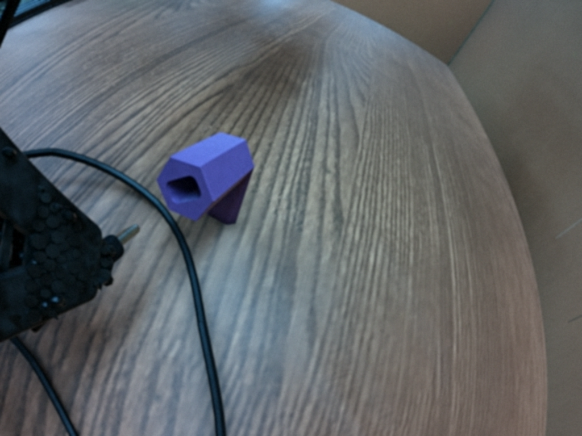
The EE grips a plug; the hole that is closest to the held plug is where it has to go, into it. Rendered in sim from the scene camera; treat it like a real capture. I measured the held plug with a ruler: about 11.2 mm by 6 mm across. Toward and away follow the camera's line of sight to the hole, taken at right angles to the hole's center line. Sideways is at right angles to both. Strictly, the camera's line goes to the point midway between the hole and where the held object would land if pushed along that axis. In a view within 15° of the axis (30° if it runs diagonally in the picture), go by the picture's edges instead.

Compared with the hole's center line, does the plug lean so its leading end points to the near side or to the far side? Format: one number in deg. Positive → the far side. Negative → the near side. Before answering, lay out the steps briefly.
If it were straight, the plug would be seen about 56° from end-on
It's seen about 61° from end-on
Its rear end leans 61 - 56 = 5° to the far side, so its leading end points to the near side
So: -5
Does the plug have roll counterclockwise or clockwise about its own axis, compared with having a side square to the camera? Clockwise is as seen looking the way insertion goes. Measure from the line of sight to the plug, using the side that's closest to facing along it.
clockwise
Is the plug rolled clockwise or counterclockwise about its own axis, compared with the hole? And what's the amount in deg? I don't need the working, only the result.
10° counterclockwise
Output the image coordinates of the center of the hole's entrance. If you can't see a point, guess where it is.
(183, 190)
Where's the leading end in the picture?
(133, 229)
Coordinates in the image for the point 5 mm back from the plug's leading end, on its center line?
(119, 239)
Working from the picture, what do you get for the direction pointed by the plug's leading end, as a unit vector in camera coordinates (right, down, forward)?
[0.33, -0.49, 0.80]
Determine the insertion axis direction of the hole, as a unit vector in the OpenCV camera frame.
[0.26, -0.47, 0.84]
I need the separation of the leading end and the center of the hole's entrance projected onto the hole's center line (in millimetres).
23.8
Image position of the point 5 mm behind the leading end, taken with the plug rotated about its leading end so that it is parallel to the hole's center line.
(120, 239)
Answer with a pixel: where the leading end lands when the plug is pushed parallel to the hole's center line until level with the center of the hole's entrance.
(183, 191)
